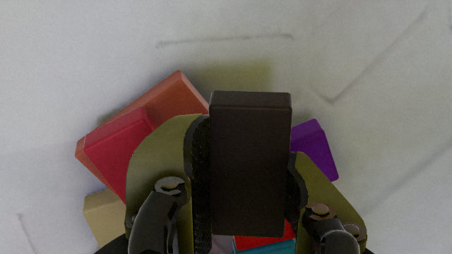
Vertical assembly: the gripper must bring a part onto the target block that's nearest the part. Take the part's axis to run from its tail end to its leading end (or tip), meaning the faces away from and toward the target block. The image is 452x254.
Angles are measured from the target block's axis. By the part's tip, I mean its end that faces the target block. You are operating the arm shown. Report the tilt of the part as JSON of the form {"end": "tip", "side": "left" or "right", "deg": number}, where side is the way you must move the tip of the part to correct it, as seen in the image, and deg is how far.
{"end": "tip", "side": "left", "deg": 12}
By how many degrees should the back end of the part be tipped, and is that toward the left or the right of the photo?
12°, toward the right.
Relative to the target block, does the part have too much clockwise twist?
Yes.
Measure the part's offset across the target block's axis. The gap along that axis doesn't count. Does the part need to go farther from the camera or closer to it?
Farther from the camera, by 24.6 mm.
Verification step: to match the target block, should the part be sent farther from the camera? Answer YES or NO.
YES
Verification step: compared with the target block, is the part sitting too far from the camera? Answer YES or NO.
NO
